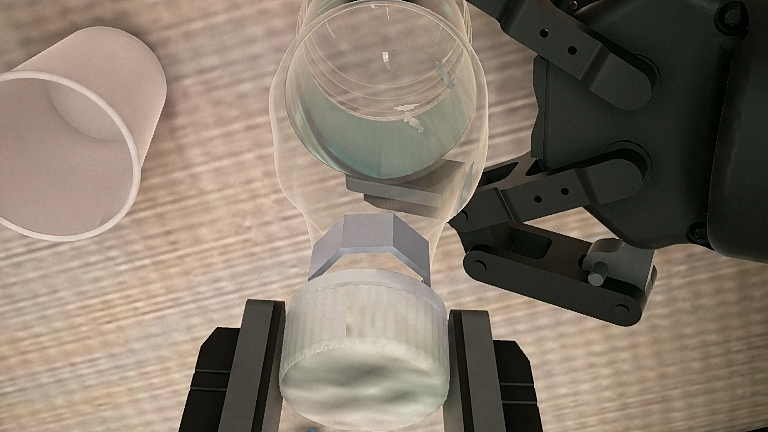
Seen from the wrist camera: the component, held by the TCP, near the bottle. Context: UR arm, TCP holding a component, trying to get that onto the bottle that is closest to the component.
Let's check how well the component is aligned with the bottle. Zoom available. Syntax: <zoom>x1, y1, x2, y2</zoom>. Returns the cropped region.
<zoom>240, 140, 500, 400</zoom>
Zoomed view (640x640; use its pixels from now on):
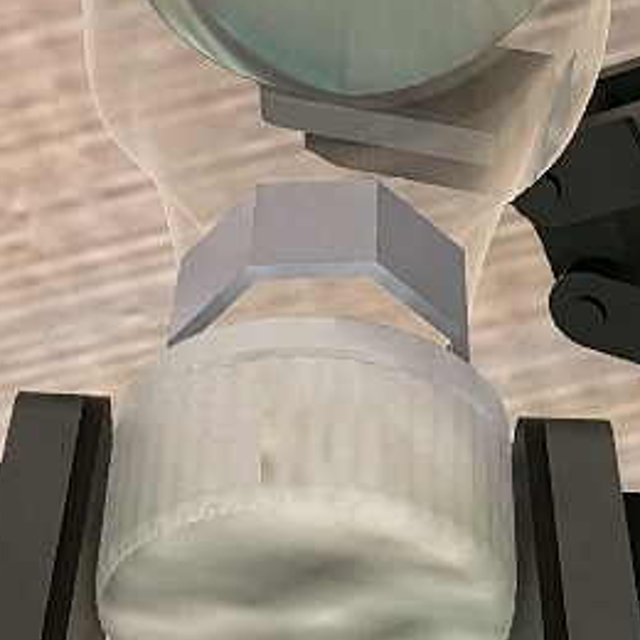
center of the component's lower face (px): [312, 436]
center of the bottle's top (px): [321, 392]
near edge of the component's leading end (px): [318, 314]
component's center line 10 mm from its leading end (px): [308, 544]
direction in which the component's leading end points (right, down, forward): [0.02, -0.75, 0.66]
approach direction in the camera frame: [0.01, -0.49, 0.87]
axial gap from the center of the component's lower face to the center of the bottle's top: 6.1 mm
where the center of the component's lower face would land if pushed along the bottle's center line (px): [314, 392]

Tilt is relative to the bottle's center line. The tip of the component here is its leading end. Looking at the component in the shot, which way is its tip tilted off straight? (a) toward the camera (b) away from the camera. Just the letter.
a

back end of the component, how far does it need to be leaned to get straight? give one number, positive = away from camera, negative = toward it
-19°
